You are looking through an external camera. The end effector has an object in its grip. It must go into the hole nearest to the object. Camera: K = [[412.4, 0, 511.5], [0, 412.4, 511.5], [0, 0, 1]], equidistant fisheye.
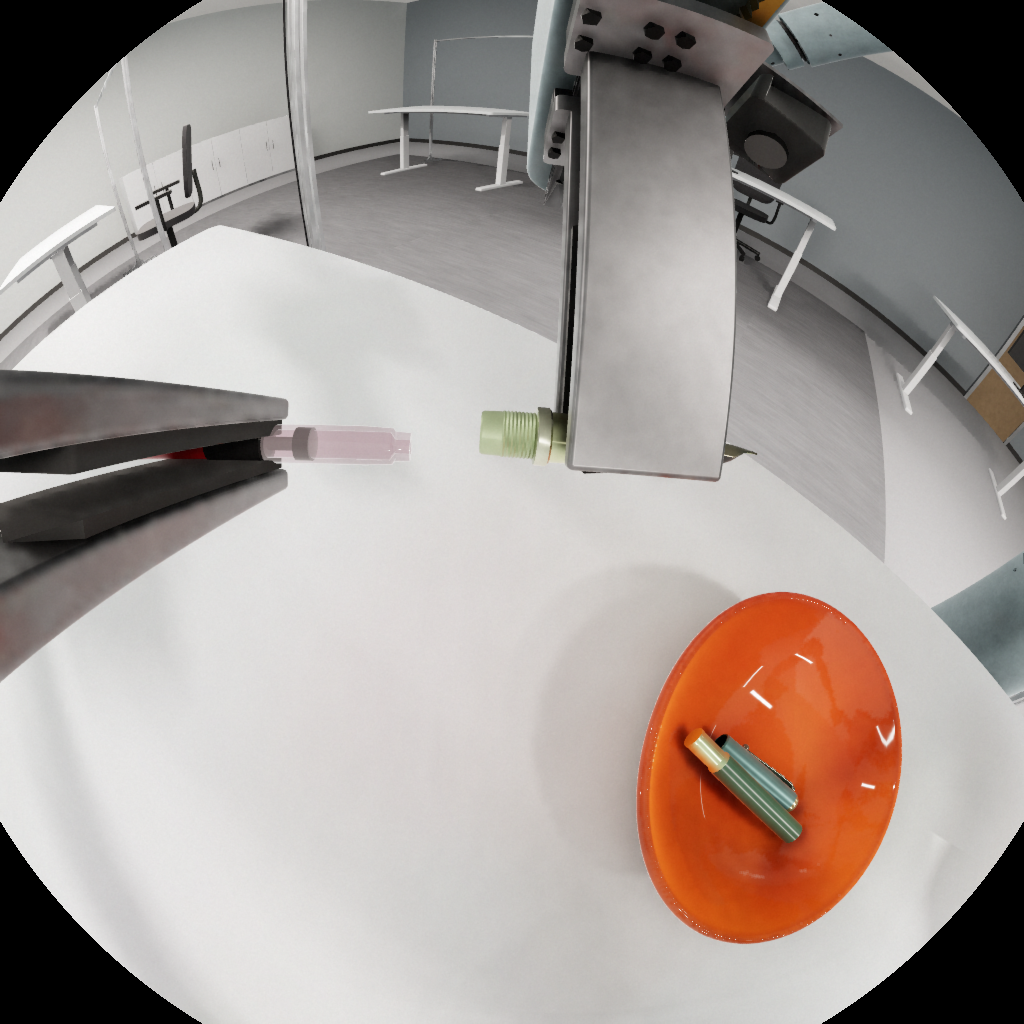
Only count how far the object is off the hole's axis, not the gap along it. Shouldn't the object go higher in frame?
Yes
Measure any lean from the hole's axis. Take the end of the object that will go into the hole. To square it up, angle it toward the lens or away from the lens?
Toward the lens
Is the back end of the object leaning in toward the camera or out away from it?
toward
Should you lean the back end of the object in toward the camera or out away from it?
away
